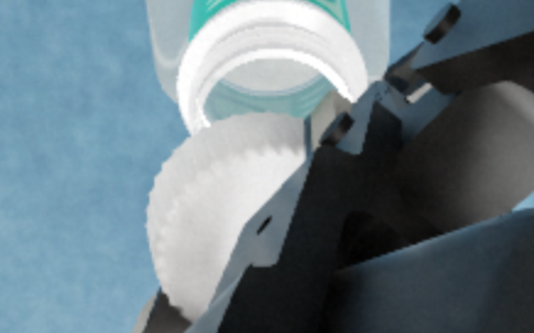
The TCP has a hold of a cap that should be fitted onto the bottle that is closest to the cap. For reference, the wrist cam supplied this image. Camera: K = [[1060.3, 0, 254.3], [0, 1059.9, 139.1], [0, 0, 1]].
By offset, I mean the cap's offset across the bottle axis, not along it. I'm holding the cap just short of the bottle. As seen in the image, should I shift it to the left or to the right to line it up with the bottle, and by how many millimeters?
To the right, 3.8 mm
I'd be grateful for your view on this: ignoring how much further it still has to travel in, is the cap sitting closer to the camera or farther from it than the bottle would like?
farther
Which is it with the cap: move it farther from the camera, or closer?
Move it closer to the camera, 4.8 mm.
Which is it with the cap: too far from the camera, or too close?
Too far from the camera, 4.8 mm.
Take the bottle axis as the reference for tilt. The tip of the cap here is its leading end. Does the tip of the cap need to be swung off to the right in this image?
Yes.
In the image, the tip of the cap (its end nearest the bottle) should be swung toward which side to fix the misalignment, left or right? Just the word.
right
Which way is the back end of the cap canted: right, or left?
It's canted right.
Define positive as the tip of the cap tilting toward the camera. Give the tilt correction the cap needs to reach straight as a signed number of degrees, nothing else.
3
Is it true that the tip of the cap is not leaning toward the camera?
Yes
